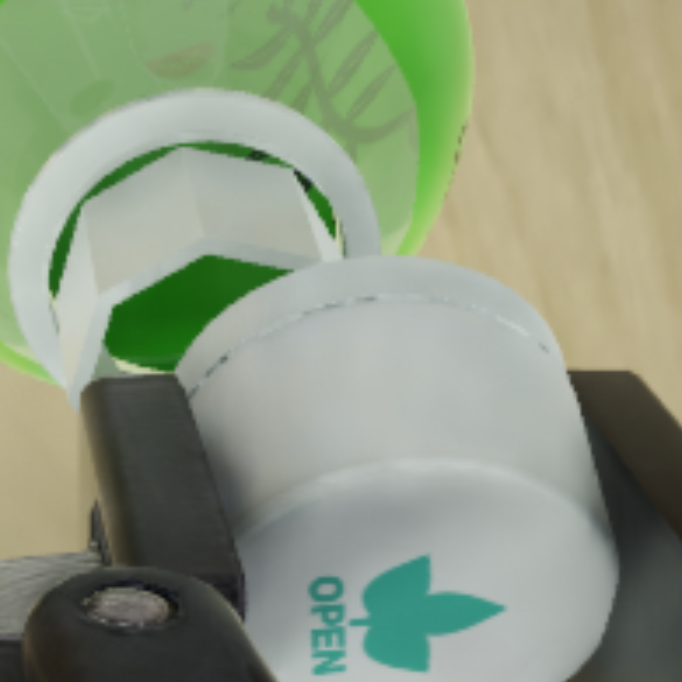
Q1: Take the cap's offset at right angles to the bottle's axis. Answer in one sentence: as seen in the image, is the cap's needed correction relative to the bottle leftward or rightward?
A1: Its needed correction is leftward.
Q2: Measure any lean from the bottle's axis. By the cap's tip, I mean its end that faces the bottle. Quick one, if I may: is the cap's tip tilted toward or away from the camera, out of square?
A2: Toward
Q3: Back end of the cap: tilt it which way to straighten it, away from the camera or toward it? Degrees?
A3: Toward the camera, 13°
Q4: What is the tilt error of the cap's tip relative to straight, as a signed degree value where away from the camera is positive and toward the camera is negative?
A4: -13°
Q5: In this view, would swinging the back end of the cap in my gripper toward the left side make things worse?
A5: Yes
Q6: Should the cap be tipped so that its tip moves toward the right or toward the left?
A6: Its tip should move toward the left.
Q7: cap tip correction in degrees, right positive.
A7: -5
